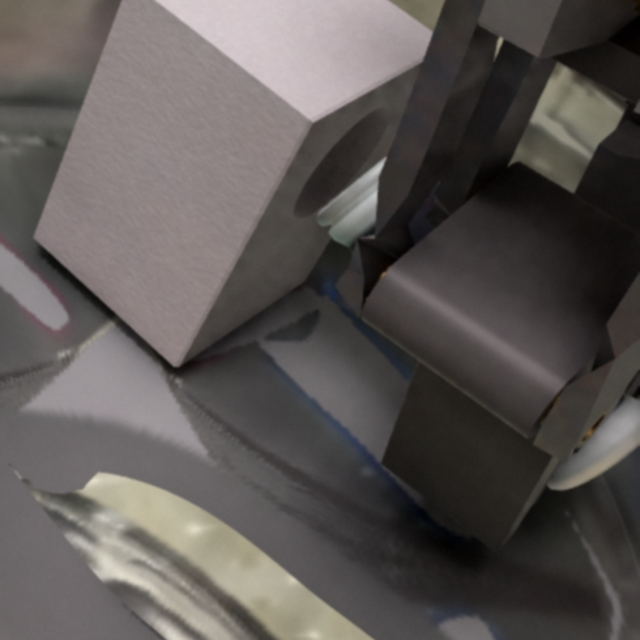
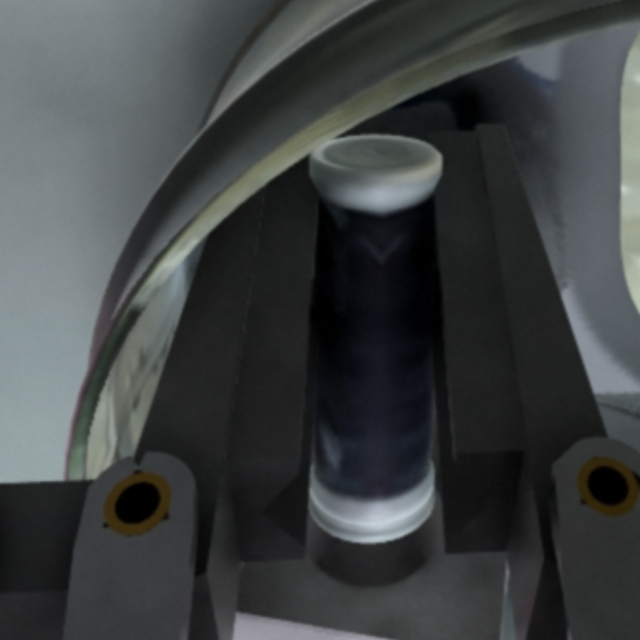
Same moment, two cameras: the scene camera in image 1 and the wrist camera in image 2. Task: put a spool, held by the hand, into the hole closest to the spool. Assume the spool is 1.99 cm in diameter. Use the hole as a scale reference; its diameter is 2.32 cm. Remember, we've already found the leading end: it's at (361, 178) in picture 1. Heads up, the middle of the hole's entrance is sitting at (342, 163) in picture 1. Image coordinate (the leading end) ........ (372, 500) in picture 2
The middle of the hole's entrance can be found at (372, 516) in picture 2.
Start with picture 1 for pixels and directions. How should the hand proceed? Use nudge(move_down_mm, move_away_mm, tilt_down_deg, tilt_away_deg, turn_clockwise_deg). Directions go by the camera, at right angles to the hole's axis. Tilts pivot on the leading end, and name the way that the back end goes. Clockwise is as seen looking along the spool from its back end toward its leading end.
nudge(0.1, 0.1, -11, -12, 0)
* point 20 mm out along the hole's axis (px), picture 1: (438, 238)
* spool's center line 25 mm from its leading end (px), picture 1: (463, 294)
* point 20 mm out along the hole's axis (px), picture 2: (373, 430)
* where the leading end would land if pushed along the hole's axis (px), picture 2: (371, 517)
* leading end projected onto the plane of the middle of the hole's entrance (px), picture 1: (342, 163)
